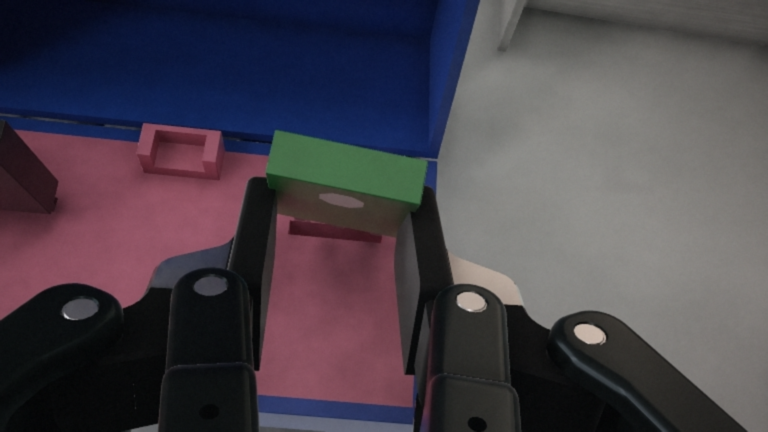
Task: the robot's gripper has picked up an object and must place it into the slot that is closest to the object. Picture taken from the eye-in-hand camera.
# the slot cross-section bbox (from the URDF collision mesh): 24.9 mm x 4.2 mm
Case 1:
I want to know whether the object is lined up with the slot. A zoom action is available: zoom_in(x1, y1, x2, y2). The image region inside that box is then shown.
zoom_in(160, 10, 470, 320)
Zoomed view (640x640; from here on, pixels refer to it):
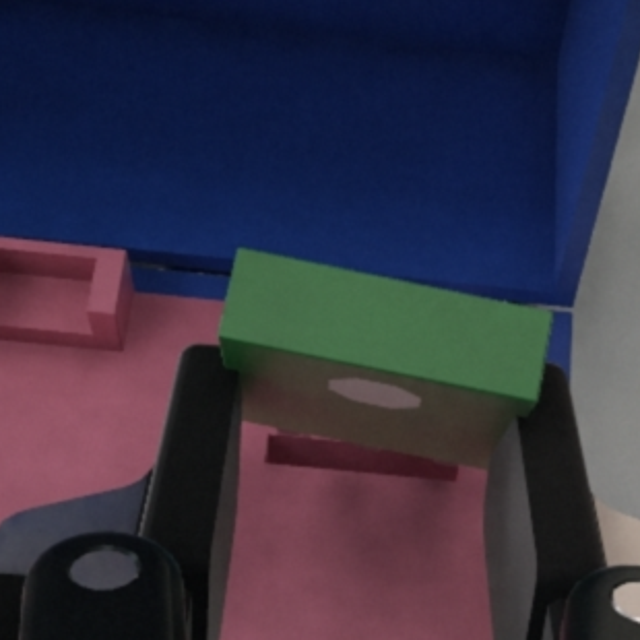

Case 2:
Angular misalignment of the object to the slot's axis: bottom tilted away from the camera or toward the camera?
away

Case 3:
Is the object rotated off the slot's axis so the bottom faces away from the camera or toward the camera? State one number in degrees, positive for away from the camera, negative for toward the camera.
12

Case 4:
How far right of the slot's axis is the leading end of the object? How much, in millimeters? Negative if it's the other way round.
0

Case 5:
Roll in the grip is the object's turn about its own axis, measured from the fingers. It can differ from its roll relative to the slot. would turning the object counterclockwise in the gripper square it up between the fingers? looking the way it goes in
yes

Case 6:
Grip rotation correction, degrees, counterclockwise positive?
+8°

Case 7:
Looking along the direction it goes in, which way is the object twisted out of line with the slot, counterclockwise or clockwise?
It's twisted 6° clockwise out of line.

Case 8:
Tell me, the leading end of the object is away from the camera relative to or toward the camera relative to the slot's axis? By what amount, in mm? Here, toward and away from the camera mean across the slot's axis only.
away, 2 mm

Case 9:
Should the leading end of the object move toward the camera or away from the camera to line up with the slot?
toward

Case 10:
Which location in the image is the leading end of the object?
x=369, y=445

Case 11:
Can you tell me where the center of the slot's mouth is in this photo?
x=364, y=458

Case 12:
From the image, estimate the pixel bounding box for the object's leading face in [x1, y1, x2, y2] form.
[283, 421, 454, 469]

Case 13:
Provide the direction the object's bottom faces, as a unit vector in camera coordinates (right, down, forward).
[-0.09, 0.22, 0.97]

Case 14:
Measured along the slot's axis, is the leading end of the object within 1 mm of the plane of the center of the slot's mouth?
yes

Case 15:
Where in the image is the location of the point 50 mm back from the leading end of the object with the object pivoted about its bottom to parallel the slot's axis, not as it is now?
x=392, y=232

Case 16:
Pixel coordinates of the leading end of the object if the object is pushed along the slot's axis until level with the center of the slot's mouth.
x=368, y=446
